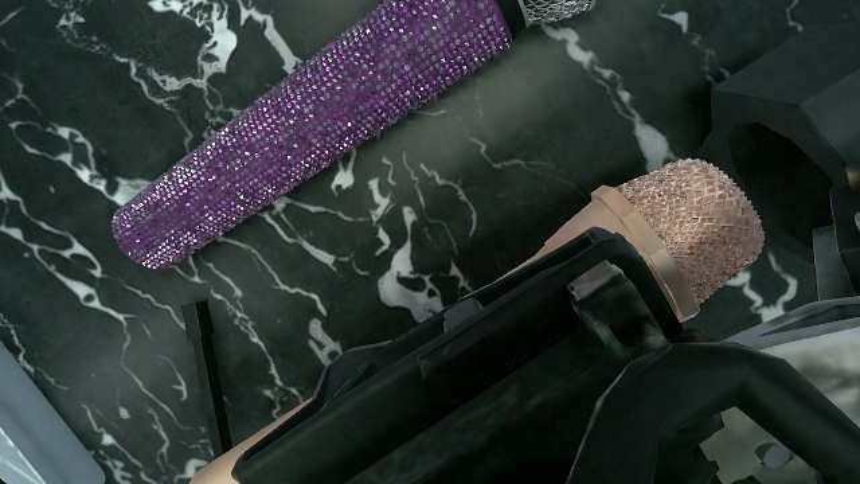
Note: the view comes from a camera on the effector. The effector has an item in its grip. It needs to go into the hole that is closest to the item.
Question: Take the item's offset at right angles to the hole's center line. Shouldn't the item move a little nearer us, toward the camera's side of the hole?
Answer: No
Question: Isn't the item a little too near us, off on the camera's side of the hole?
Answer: Yes
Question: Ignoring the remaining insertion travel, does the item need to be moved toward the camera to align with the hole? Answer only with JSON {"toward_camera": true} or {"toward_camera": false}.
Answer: {"toward_camera": false}
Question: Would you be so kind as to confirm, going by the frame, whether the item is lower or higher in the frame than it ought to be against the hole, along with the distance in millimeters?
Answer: Higher, 5.4 mm
